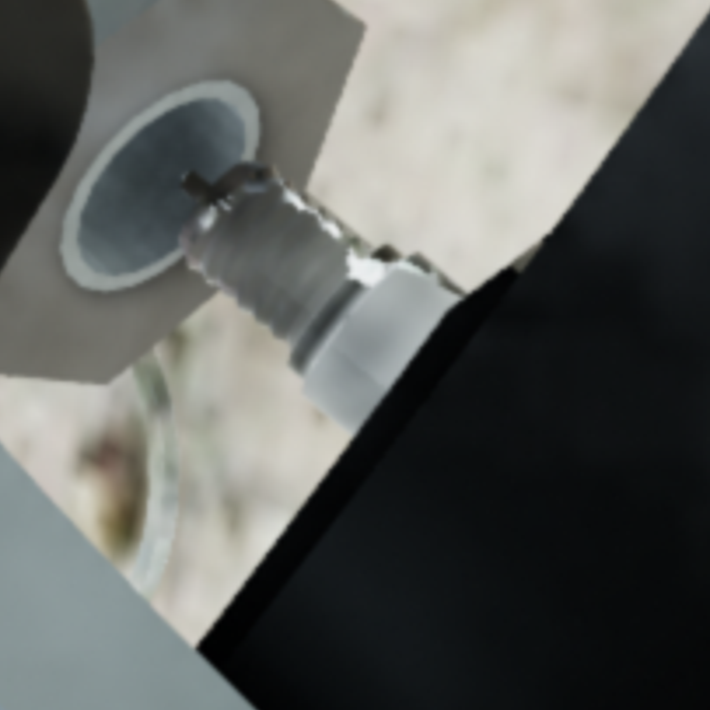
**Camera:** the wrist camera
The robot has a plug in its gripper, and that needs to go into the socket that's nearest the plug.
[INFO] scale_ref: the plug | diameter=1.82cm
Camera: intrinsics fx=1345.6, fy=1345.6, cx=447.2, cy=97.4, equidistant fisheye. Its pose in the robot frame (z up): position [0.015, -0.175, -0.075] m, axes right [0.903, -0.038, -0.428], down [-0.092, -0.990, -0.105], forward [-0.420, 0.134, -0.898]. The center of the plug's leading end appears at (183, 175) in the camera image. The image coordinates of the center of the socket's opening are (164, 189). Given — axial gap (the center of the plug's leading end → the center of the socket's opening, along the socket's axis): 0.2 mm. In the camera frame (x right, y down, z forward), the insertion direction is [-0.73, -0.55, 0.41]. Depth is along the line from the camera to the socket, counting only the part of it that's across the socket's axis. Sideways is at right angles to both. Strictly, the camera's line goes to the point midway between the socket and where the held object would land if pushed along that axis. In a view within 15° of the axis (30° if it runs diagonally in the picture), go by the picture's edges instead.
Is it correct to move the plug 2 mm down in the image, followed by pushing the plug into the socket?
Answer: Not yet. Tilt the plug's tail end 14 degrees closer to the camera, pivoting on its leading end. Then make that move, and push it straight in.
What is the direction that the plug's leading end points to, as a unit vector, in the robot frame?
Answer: [-0.72, 0.65, 0.23]
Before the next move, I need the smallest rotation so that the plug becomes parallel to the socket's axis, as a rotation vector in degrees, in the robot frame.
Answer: [-8, -10, 3]
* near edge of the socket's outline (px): (119, 148)
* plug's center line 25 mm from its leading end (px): (371, 332)
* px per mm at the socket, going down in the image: 9.8
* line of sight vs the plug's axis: 73 degrees
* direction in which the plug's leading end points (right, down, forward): [-0.78, -0.60, 0.18]
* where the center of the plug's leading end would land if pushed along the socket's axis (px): (182, 174)
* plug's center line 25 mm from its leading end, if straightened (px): (354, 328)
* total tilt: 14 degrees
